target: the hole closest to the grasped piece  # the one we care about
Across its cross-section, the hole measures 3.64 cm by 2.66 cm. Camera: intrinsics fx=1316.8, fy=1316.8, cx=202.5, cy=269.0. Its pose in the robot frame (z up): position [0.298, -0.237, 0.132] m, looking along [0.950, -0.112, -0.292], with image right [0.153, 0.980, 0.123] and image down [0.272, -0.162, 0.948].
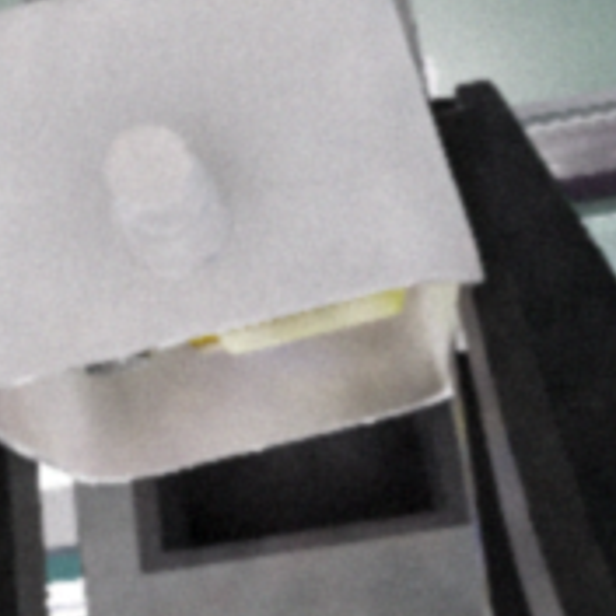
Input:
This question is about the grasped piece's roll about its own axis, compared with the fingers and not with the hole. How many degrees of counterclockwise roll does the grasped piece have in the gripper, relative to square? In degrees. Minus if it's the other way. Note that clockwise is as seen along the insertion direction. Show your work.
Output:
Across its leading end, its midline runs from (99, 359) to (391, 285)
Square in the fingers, that would run from (97, 340) to (395, 304)
So it's rolled about 8° counterclockwise
=> +8
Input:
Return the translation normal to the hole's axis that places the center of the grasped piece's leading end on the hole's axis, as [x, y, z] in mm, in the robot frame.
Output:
[0.0, 0.6, 2.3]
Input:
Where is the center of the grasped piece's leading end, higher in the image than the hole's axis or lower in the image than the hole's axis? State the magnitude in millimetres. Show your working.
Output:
Leading end at (244, 322), hole at (287, 427)
Gap along the axis ≈ 47.8 mm
Pushed straight in, it lands at (280, 410)
Its miss has a component of 17.0 px toward the top of the picture
Scale that way ≈ 7.68 px/mm
Offset = 17.0 / 7.68 = 2.2 mm
=> 2.2 mm higher
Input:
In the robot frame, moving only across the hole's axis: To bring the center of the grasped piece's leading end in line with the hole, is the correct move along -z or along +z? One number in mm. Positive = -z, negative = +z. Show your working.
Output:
Move right ≈ 0.9 mm, along [0.02, 0.99, 0.12]
Move toward the bottom of the picture ≈ 2.2 mm, along [0.00, -0.12, 0.99]
z: 0.9 × 0.12 + 2.2 × 0.99 = 2.3 mm
=> -2.3
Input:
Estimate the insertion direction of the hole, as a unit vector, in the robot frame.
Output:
[1.00, -0.02, 0.00]
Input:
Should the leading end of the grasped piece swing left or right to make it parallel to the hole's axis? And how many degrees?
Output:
0 deg
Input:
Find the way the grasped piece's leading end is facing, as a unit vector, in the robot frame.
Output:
[1.00, -0.02, -0.01]
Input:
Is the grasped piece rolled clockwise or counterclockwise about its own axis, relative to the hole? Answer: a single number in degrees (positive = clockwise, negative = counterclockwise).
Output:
-5
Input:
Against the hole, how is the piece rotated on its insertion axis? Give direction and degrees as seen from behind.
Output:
Anticlockwise 5°
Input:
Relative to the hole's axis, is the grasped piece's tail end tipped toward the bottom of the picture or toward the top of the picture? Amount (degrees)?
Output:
1 deg down
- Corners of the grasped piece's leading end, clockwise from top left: (76, 242), (359, 168), (426, 408), (126, 482)
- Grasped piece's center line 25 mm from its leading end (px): (209, 250)
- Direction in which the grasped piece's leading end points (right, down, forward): [0.14, 0.26, 0.96]
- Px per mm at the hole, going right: 7.8
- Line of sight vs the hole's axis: 10 deg
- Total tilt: 1 deg
